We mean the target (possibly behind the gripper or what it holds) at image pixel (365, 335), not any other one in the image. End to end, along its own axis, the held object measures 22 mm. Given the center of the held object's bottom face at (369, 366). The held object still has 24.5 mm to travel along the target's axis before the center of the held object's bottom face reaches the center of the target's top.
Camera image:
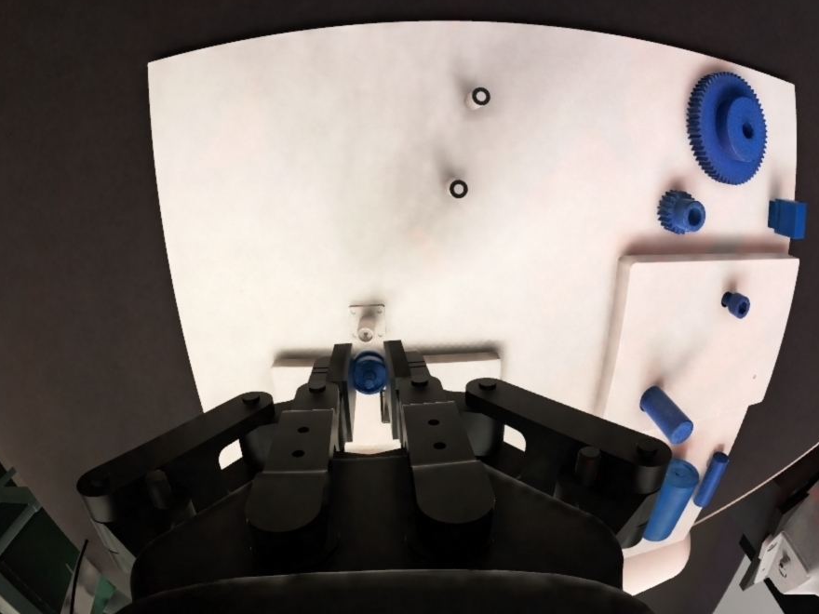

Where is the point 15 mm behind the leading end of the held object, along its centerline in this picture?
(369, 377)

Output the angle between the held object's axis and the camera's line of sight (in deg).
16

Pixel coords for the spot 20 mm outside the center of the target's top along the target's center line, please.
(362, 356)

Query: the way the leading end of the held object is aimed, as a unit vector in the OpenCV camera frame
[0.01, -0.08, 1.00]

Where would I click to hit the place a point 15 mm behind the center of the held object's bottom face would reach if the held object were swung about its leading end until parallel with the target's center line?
(367, 385)

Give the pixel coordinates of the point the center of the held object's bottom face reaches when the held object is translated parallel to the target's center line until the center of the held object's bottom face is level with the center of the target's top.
(372, 340)

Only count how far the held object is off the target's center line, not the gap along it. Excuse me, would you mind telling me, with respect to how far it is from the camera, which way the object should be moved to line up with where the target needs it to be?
Nearer the camera

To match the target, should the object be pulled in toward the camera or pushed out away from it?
Pulled in

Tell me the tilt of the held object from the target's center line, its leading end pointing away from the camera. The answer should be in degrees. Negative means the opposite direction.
14

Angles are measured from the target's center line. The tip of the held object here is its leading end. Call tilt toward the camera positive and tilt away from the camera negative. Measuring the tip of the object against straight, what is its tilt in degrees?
-14°

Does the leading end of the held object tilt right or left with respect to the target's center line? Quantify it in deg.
1 degree left
